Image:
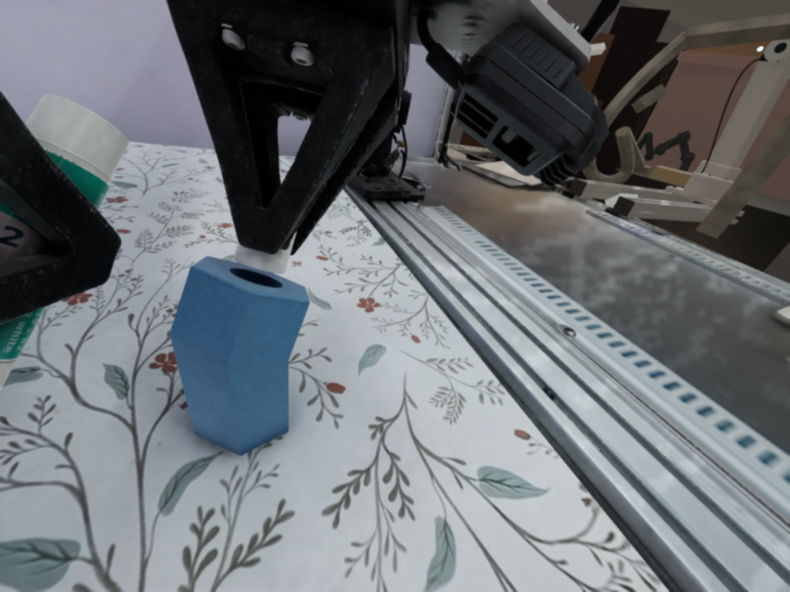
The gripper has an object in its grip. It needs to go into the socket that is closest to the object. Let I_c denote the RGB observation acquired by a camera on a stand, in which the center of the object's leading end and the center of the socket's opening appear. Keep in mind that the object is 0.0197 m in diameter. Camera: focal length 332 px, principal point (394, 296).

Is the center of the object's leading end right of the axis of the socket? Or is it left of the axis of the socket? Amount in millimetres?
Left, 0.4 mm
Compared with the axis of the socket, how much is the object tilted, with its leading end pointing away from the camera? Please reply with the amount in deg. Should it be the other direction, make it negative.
-1.8
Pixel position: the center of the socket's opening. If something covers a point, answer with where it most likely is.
(256, 277)
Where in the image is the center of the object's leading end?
(259, 266)
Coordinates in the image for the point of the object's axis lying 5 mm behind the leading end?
(263, 254)
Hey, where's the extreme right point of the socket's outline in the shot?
(282, 285)
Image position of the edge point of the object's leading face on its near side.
(258, 269)
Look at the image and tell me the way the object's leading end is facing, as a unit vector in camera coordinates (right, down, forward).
[-0.31, 0.94, 0.12]
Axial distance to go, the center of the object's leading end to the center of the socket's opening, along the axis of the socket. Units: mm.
4.9 mm
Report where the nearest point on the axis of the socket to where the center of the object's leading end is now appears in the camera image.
(260, 266)
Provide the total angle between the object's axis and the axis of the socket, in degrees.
3.6°
